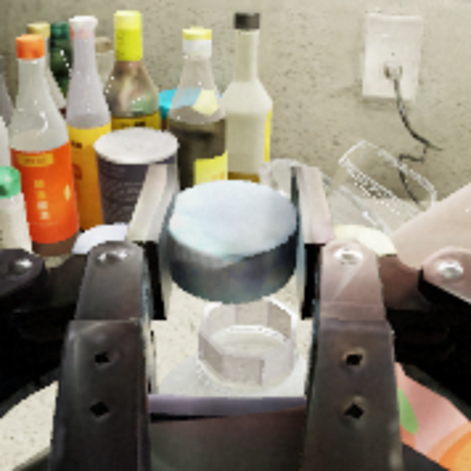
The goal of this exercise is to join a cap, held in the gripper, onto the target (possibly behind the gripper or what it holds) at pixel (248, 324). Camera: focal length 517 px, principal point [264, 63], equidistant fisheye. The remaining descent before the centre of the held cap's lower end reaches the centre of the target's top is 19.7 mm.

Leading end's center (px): [230, 260]
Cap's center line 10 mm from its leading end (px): [230, 228]
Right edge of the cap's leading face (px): [296, 260]
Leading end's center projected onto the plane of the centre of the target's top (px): [230, 318]

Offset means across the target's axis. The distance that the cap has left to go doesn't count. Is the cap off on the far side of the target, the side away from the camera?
Yes

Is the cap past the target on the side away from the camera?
Yes

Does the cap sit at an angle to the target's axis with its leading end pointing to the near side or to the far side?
Far side

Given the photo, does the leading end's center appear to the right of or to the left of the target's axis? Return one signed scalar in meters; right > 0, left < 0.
-0.0048
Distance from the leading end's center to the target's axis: 0.0053 m
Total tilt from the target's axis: 5 degrees
